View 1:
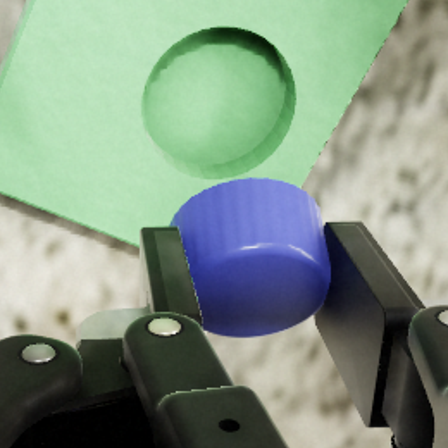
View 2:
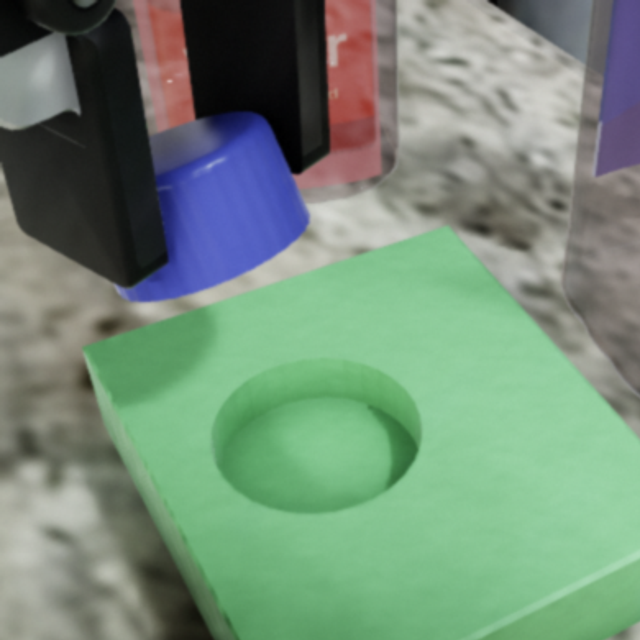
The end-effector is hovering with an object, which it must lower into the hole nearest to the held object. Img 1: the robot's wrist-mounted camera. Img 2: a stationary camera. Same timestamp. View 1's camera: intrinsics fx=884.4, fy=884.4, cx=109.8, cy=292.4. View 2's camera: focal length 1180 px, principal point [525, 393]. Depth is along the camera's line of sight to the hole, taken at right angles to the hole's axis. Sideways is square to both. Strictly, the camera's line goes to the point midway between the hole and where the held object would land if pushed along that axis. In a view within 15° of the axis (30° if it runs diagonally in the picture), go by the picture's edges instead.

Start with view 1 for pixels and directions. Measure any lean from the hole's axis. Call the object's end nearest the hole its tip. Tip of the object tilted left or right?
Right
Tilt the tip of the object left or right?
Left
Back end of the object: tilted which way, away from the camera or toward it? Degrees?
Away from the camera, 22°
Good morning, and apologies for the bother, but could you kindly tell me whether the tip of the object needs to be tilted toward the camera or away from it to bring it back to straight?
Away
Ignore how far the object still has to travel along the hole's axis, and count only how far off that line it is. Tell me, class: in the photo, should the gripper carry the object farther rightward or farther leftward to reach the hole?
It should carry it farther rightward.
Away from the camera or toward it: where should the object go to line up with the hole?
Toward it
